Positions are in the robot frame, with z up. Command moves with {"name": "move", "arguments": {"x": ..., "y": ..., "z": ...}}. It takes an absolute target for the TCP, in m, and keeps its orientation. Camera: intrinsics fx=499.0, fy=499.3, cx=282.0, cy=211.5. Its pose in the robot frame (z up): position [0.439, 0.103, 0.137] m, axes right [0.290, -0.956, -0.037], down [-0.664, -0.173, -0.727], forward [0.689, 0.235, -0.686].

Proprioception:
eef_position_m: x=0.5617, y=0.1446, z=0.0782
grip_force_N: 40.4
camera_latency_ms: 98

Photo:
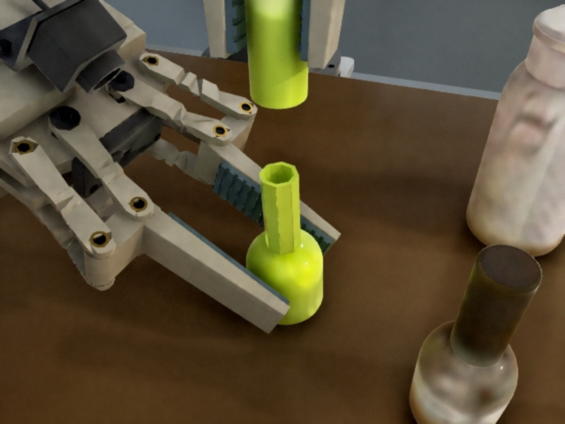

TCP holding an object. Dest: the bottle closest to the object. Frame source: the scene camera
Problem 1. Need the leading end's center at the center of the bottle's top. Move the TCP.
{"name": "move", "arguments": {"x": 0.5576, "y": 0.1445, "z": 0.0523}}
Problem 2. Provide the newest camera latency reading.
98 ms
